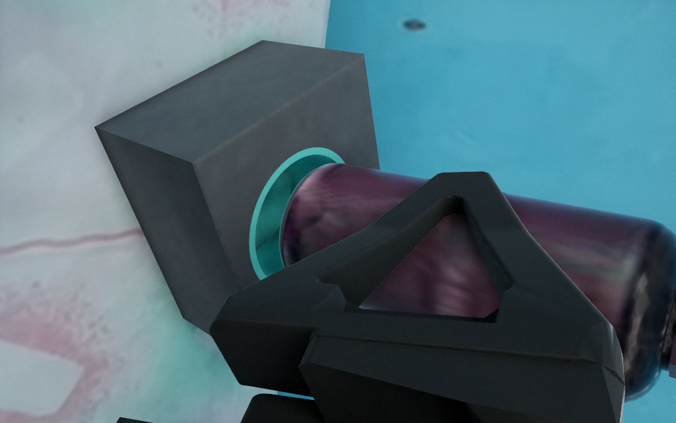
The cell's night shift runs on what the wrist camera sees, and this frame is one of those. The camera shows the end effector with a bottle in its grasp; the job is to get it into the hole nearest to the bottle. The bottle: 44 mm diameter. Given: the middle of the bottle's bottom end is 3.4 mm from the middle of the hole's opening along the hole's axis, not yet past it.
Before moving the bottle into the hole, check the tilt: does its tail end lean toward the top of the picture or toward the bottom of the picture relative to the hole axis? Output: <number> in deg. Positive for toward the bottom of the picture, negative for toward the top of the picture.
-4.7
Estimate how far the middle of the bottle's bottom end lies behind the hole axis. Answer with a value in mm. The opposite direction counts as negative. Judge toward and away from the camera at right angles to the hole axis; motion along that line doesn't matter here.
3
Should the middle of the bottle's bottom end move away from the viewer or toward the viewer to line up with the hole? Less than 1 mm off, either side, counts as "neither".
toward
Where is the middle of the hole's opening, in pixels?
(306, 221)
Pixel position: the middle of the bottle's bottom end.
(319, 225)
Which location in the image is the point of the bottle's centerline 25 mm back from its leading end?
(380, 242)
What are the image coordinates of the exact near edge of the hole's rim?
(262, 204)
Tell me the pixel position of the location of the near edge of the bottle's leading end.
(280, 210)
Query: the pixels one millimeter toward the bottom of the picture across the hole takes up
3.0
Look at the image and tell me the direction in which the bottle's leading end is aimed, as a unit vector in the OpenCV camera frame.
[-0.78, -0.19, 0.59]
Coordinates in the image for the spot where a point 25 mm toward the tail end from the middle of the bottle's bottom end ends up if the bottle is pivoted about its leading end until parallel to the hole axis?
(378, 248)
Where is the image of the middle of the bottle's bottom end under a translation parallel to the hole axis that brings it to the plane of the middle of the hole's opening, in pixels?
(311, 223)
